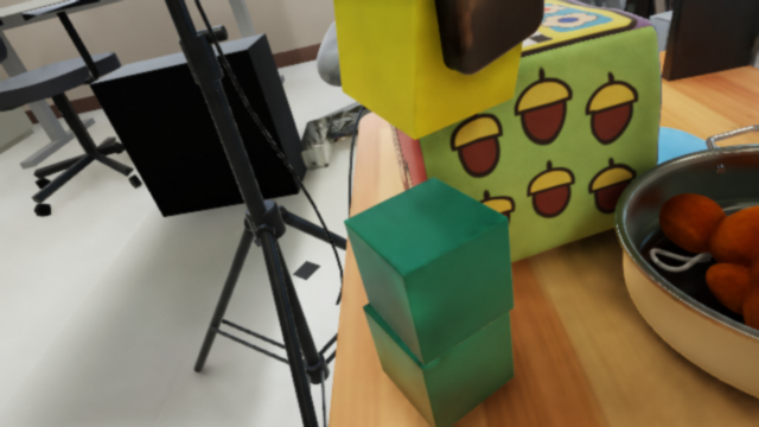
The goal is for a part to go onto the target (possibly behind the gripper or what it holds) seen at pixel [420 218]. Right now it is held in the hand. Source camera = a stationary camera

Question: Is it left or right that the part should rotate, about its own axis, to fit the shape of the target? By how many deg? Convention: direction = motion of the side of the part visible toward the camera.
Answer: 4° left
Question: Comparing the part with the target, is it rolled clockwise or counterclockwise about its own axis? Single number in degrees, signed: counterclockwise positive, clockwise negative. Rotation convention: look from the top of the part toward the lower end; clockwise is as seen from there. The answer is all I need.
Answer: 4
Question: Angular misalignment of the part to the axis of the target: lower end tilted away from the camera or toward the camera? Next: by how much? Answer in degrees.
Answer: 8° away
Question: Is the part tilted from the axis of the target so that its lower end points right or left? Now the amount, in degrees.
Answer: 10° left
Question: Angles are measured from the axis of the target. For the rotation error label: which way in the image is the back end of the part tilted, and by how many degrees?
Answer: Right, 10°
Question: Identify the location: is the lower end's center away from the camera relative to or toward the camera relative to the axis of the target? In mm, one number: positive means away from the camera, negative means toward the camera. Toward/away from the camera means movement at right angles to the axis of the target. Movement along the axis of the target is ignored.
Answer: 15
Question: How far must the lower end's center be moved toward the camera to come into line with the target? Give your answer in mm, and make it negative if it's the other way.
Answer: 15
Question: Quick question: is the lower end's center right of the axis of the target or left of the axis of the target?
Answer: right
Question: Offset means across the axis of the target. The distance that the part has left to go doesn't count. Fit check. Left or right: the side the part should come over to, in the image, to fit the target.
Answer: Left
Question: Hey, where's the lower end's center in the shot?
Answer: (425, 94)
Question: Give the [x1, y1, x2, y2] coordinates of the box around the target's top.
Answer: [341, 175, 509, 276]
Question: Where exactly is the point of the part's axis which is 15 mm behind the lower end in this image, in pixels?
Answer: (427, 30)
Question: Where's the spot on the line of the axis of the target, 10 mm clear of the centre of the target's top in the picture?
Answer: (413, 182)
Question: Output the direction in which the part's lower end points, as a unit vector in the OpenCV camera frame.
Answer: [0.04, 0.75, 0.66]
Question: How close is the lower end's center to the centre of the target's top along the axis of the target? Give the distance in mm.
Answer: 25 mm
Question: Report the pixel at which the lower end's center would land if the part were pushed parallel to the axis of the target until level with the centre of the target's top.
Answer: (439, 183)
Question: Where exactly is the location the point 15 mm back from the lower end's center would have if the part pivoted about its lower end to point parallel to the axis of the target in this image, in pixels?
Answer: (415, 29)
